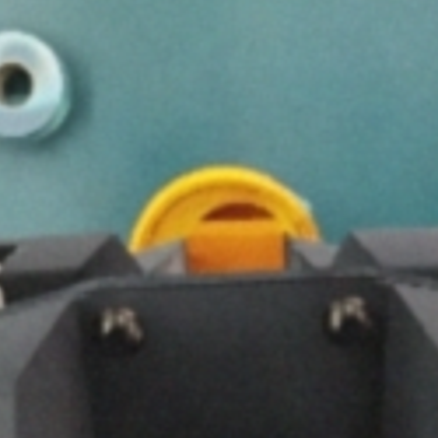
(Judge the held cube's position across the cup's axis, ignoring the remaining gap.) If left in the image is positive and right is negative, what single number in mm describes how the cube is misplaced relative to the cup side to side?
-4.6 mm
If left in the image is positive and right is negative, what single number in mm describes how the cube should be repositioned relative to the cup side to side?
+4.6 mm
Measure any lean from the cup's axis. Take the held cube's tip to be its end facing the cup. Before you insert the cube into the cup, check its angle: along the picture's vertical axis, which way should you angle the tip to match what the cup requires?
Down
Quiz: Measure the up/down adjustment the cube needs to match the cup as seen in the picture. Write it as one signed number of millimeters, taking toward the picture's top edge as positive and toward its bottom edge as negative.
-2.1 mm
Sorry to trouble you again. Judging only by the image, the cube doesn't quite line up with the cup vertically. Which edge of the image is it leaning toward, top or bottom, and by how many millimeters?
Top, 2.1 mm
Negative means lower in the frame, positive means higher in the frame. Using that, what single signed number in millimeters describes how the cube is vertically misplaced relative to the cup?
+2.1 mm
